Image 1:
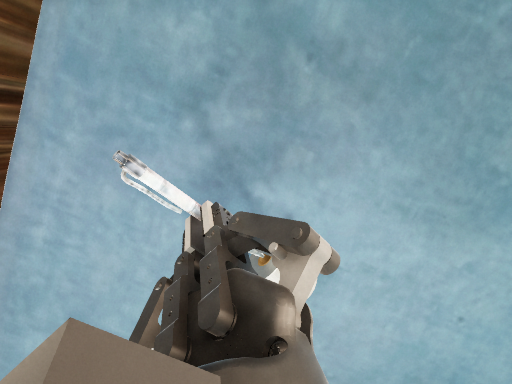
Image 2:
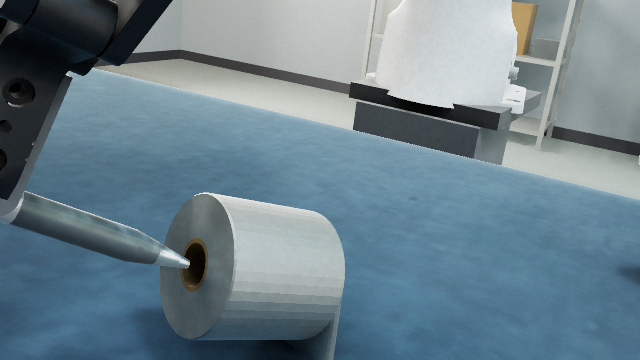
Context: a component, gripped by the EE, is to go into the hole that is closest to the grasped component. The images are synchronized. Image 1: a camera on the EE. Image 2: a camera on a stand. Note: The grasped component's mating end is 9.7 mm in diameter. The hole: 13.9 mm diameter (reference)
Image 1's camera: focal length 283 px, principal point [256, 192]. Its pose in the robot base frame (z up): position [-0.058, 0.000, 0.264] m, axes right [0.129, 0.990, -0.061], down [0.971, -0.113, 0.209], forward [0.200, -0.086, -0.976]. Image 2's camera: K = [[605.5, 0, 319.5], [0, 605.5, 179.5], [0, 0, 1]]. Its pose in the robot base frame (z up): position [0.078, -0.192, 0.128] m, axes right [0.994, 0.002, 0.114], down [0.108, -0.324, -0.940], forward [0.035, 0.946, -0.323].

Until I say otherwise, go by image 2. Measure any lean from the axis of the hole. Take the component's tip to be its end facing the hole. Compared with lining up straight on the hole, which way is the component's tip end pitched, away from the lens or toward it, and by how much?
Away from the lens, 4°

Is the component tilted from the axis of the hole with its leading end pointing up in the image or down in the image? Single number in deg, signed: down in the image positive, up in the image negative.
11

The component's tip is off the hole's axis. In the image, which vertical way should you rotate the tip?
Up

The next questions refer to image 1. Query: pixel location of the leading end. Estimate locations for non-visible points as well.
[263, 256]

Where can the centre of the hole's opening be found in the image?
[265, 257]

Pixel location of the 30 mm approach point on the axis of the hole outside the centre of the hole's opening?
[241, 237]

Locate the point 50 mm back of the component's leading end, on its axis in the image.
[223, 228]

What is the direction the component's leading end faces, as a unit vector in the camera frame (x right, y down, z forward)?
[0.62, 0.55, 0.56]

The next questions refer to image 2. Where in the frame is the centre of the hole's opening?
[193, 264]

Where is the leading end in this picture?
[187, 264]

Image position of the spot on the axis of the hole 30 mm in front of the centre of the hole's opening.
[100, 256]

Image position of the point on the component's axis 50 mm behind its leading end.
[31, 212]

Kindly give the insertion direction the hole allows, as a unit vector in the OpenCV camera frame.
[0.75, 0.17, 0.65]

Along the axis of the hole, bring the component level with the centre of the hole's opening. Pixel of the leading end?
[194, 264]

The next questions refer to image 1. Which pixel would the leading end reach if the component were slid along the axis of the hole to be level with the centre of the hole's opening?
[265, 257]

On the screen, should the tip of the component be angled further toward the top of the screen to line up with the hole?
No

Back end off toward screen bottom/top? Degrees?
Toward screen bottom, 4°
